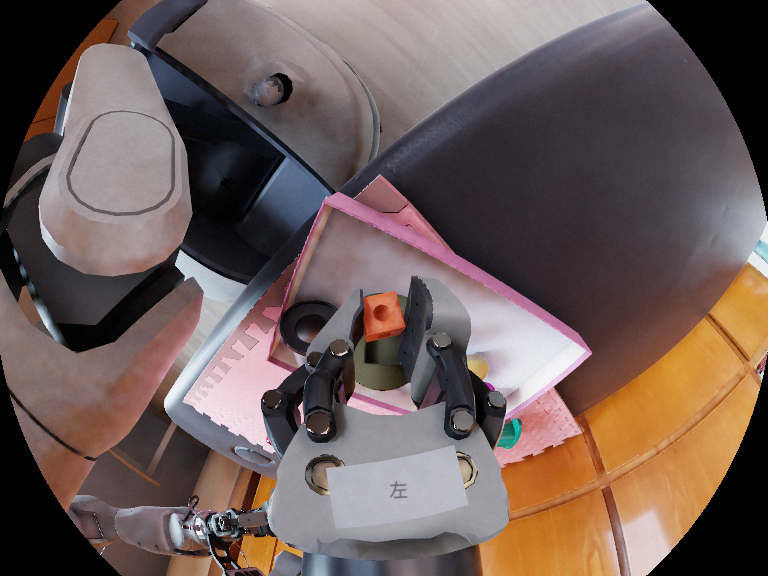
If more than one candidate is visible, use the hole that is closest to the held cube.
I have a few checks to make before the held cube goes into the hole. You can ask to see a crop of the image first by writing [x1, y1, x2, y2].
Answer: [330, 290, 440, 400]
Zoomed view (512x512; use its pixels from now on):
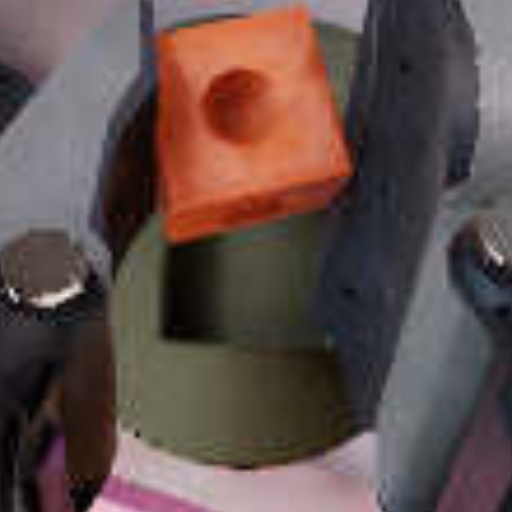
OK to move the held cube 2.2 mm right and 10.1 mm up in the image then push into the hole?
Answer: No. That move goes the wrong way. Swing the held cube's tail end 5.8° left, pivoting on its leading end. Roll it 16.8° clockwise, as seen from its tail end. Move the held cube 2.2 mm right and 10.1 mm down in the image. Then slide it straight in.
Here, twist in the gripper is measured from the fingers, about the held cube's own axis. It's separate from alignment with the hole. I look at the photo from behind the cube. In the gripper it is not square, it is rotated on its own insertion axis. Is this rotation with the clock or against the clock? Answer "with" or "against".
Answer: against
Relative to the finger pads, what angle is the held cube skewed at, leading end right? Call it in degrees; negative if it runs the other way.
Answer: -1.9
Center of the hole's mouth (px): [246, 260]
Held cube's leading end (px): [227, 148]
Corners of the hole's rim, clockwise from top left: [165, 173], [335, 179], [330, 348], [155, 341]
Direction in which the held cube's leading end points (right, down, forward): [-0.10, 0.35, 0.93]
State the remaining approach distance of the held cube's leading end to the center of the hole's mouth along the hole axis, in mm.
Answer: Can't tell exactly from nearly end-on: roughly 18 to 36 mm. A side view would help.
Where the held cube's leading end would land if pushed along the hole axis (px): [230, 188]
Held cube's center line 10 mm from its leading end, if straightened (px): [226, 125]
